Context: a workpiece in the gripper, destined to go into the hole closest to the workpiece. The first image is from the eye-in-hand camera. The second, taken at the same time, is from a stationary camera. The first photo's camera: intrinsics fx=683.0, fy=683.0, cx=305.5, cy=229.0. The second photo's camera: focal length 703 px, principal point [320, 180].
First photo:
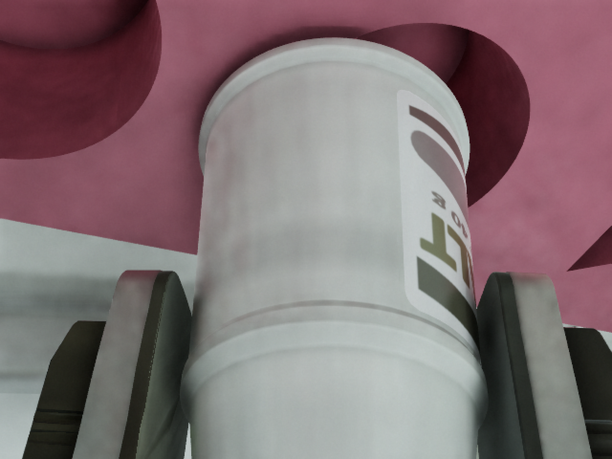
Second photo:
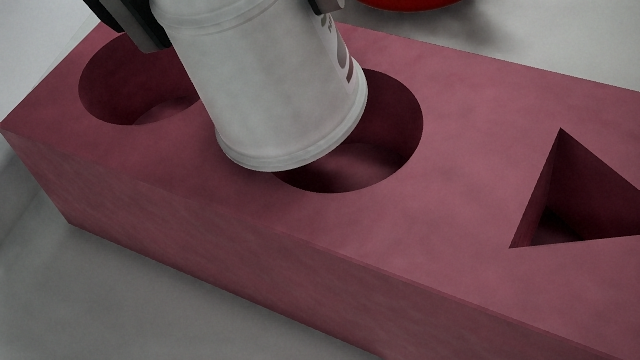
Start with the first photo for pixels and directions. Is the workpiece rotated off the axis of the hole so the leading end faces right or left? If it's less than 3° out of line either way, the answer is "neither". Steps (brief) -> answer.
Leading end at [332, 154]
50 mm back along its center line: [327, 420]
If it were straight, that would be at [399, 413]
The difference has a component of 70.2 px left
At about 8.18 px/mm, that's 70.2 / 8.18 = 8.6 mm
Its tail end leans asin(8.6 / 50) = 10° that way, so its leading end points right
=> Right

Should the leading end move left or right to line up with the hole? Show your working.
Leading end at [332, 154], hole at [399, 144]
Gap along the axis ≈ 4.8 mm
Pushed straight in, it lands at [328, 136]
Its miss has a component of 65.6 px left
Scale that way ≈ 5.61 px/mm
Offset = 65.6 / 5.61 = 11.7 mm
=> Right

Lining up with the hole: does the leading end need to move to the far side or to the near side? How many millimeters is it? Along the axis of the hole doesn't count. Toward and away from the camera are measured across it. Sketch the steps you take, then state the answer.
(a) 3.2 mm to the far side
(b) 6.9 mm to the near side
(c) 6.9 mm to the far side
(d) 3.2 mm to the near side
The first photo: leading end at [332, 154], hole at [399, 144]
The second photo: leading end at [291, 108], hole at [338, 125]
Let g be the gap along the axis, d the offset away from the first photo's camera, and s the offset to the right in the first photo
s ≈ -11.7 mm
In the first photo it looks -2.6 mm out along the axis: 0.66 g + 0.75 d + 0.05 s = -2.6
In the second photo it looks 7.4 mm out along the axis: 0.68 g - 0.73 d + 0.08 s = 7.4
Solving: g = 4.8 mm, d = -6.9 mm
=> c
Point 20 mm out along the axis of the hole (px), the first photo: [427, 221]
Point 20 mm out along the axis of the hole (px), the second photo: [328, 74]
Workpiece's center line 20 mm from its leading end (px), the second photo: [265, 58]
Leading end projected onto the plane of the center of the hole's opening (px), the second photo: [294, 119]
